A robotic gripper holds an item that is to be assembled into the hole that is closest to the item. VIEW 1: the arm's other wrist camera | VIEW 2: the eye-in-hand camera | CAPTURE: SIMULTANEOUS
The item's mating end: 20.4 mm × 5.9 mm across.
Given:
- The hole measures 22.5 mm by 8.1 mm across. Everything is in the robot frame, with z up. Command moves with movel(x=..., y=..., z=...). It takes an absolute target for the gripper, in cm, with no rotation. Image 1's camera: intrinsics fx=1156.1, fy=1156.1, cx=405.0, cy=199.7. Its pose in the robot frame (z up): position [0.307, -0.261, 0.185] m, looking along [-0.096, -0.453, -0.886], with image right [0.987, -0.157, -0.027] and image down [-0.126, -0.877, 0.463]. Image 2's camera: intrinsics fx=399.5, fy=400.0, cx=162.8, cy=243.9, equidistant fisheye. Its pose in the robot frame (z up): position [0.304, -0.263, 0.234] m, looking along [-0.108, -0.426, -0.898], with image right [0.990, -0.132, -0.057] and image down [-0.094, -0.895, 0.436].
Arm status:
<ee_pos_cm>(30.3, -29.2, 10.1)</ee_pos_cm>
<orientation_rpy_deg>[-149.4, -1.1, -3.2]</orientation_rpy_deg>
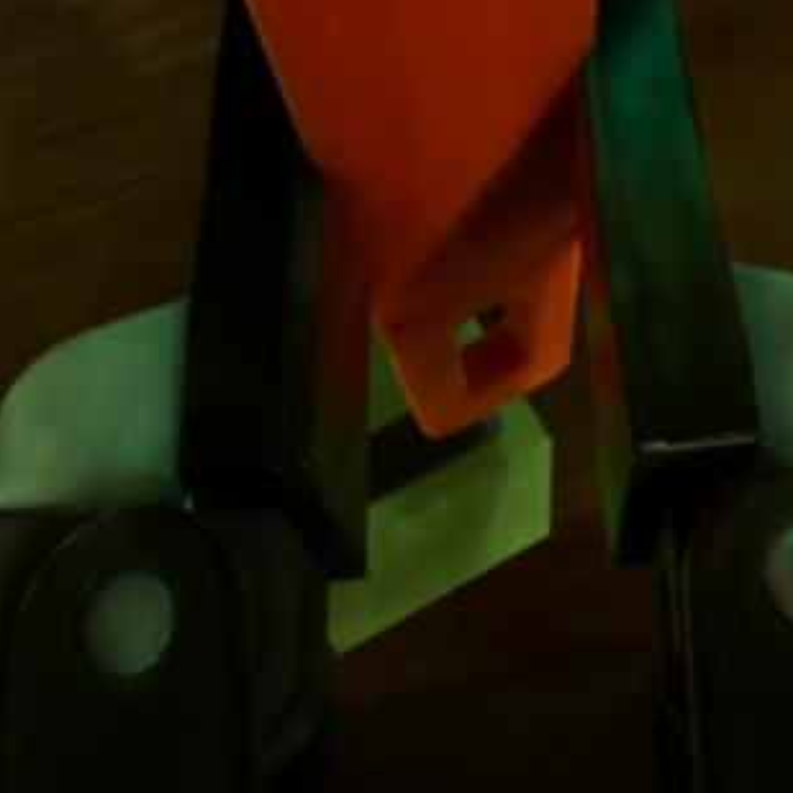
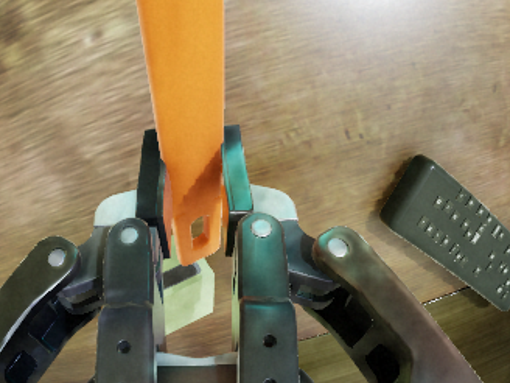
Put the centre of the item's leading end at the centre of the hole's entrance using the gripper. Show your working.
Now at (30.3, -29.2, 10.1)
Move by (-1.3, -1.6, -0.9)
x: 30.3 - 1.3 = 29.0
y: -29.2 - 1.6 = -30.8
z: 10.1 - 0.9 = 9.2
Answer: movel(x=29.0, y=-30.8, z=9.2)
